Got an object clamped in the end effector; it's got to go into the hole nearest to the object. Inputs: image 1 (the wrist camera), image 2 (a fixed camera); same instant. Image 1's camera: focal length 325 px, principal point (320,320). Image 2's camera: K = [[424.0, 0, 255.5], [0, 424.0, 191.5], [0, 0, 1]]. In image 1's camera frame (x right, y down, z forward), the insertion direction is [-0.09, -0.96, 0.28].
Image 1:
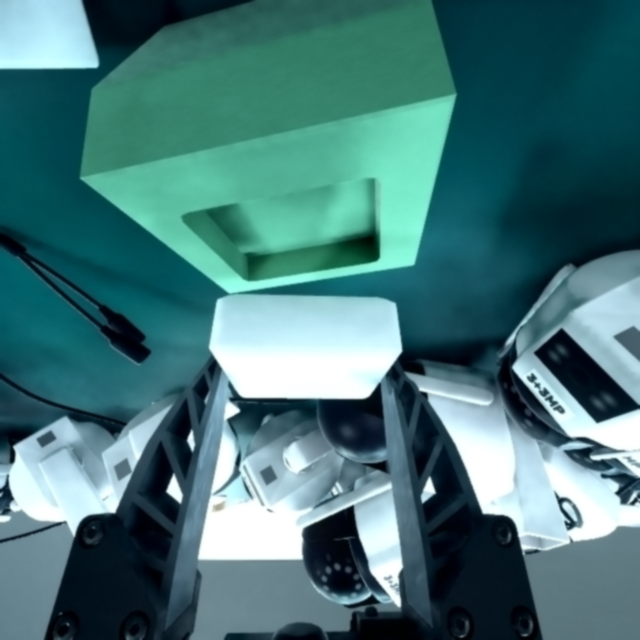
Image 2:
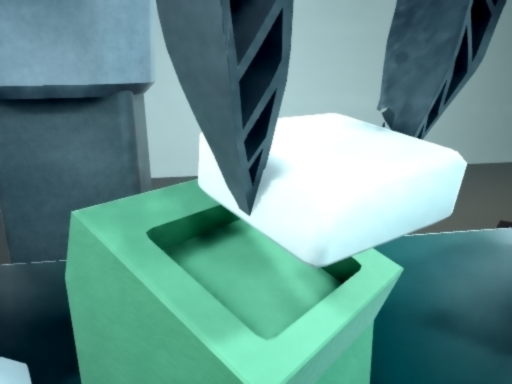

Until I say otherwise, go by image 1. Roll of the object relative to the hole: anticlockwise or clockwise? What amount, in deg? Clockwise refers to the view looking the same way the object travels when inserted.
clockwise, 13.6 degrees

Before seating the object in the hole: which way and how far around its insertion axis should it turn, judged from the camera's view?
counterclockwise 13.6°

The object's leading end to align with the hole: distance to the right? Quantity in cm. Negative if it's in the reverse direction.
-0.1

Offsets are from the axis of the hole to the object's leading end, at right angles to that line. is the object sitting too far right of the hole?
yes

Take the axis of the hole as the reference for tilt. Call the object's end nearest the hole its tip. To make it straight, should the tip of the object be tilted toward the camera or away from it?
The tip should be tilted 11.6° toward the camera.

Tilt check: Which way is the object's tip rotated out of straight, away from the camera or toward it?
The tip is rotated 11.6° away from the camera.

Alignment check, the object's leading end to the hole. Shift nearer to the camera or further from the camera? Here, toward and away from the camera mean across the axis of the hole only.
nearer

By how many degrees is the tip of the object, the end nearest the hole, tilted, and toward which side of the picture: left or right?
5.0° to the right
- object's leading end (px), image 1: (306,328)
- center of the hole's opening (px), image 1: (296,242)
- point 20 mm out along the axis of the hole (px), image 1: (300,293)
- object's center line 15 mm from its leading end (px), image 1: (306,365)
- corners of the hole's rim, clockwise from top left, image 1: (175,214), (380,174), (379,261), (246,282)
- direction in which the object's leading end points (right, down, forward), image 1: [-0.01, -0.88, 0.47]
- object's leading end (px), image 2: (322,206)
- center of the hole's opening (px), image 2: (260,250)
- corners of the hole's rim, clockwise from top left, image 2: (141,231), (257,192), (365,266), (266,344)
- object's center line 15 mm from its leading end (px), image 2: (329,159)
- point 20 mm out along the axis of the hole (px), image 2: (278,202)
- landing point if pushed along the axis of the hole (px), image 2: (291,277)
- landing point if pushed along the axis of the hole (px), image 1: (301,261)
